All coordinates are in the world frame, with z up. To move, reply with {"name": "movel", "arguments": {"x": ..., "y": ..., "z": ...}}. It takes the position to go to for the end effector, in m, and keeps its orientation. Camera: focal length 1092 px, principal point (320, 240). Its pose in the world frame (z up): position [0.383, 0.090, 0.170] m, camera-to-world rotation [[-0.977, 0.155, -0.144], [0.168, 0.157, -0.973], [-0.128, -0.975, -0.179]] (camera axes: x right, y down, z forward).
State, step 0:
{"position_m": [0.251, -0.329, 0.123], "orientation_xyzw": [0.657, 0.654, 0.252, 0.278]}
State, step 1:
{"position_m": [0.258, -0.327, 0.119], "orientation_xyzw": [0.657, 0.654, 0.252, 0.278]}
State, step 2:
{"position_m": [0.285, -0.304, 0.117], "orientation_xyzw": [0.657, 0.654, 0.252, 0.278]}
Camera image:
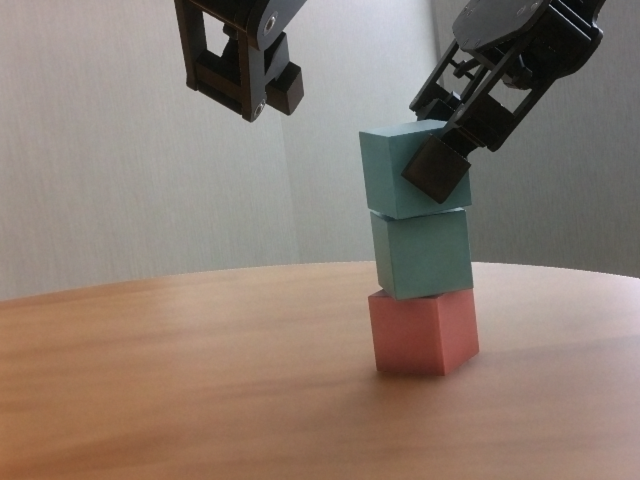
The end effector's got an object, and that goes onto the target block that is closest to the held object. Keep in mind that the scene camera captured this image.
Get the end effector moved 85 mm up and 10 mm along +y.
{"name": "movel", "arguments": {"x": 0.285, "y": -0.294, "z": 0.202}}

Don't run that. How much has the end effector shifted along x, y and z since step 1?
[0.027, 0.023, -0.002]
